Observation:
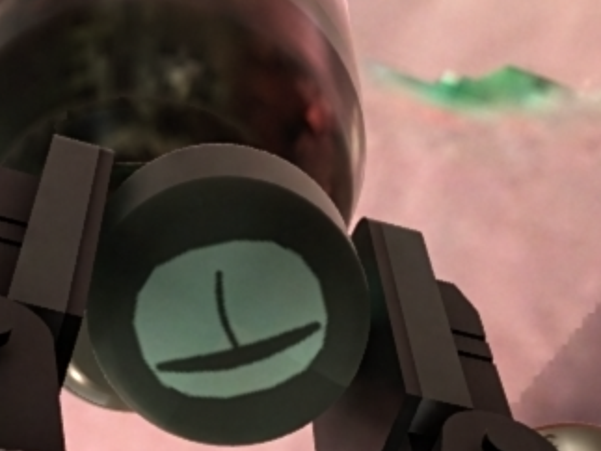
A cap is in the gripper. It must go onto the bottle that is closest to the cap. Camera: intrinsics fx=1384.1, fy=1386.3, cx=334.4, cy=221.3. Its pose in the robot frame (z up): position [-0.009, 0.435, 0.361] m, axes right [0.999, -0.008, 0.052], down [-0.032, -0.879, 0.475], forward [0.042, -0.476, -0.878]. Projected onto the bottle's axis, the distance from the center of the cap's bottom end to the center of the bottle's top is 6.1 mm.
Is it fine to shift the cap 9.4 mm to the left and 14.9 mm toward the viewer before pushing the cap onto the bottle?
No. That move goes the wrong way. Tilt the cap's tail end 3.1° to the left and 10.8° away from the viewer, pivoting on its leading end. Shift the cap 9.4 mm to the left and 14.9 mm away from the viewer. Then slide it straight on.
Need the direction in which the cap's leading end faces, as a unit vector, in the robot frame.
[-0.08, -0.18, -0.98]
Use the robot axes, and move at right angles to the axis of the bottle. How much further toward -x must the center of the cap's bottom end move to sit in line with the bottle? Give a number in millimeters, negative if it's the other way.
11.4
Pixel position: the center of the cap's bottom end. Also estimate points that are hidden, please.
x=221, y=269
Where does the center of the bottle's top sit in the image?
x=131, y=344
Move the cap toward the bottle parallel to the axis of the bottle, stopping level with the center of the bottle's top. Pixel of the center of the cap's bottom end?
x=222, y=242
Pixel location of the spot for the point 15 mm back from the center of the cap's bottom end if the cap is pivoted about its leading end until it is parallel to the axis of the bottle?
x=218, y=345
